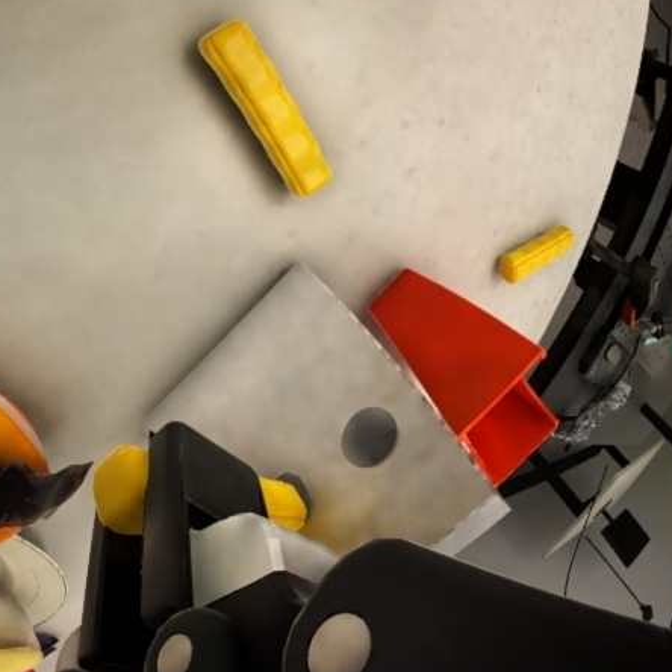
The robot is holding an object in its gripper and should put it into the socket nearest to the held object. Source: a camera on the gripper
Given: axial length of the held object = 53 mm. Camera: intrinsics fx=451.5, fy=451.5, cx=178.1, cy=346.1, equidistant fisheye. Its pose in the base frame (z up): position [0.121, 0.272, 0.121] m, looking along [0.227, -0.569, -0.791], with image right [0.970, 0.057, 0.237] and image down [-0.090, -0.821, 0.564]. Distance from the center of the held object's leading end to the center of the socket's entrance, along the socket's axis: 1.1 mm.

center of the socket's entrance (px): [283, 505]
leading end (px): [284, 511]
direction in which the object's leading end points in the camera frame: [0.69, 0.34, 0.64]

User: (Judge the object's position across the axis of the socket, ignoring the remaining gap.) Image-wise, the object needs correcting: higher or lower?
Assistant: Higher

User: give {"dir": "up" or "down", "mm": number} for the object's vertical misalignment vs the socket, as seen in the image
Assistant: {"dir": "down", "mm": 1.4}

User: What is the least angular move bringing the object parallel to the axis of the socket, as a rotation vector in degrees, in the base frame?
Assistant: [-5, -7, 0]

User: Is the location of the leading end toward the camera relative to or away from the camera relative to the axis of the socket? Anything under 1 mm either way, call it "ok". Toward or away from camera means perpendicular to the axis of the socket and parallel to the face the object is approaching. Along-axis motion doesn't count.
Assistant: toward

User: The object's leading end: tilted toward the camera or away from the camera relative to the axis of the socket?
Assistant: away

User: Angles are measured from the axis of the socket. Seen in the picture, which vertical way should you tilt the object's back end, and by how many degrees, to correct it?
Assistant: Up, 5°

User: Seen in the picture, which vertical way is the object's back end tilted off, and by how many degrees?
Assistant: Down, 5°
